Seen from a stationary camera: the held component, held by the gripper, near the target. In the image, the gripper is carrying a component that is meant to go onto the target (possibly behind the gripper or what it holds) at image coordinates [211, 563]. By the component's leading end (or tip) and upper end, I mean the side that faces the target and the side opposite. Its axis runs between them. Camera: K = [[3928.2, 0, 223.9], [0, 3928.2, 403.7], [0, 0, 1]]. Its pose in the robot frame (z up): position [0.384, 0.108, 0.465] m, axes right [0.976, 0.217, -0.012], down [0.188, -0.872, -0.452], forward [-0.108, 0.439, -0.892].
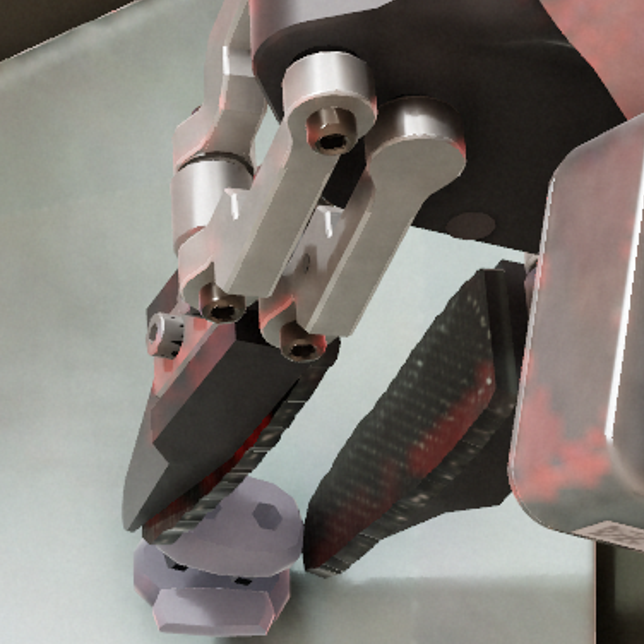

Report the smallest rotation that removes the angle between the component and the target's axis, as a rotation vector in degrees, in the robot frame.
[10, -23, 0]

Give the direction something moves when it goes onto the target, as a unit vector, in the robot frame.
[0.00, 0.00, -1.00]

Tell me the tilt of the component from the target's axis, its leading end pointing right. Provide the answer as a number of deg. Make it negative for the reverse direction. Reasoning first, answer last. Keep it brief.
Leading end at (215, 535)
10 mm back along its center line: (245, 501)
If it were straight, that would be at (214, 504)
The difference has a component of 31.3 px right
At about 7.47 px/mm, that's 31.3 / 7.47 = 4.2 mm
Its upper end leans asin(4.2 / 10) = 25° that way, so its leading end points left
Answer: -25

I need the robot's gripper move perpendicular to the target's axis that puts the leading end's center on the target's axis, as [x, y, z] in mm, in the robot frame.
[-0.6, -0.5, 0.0]

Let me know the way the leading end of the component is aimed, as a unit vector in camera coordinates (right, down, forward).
[-0.41, 0.49, 0.77]

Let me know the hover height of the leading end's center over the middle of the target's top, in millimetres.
8.4 mm
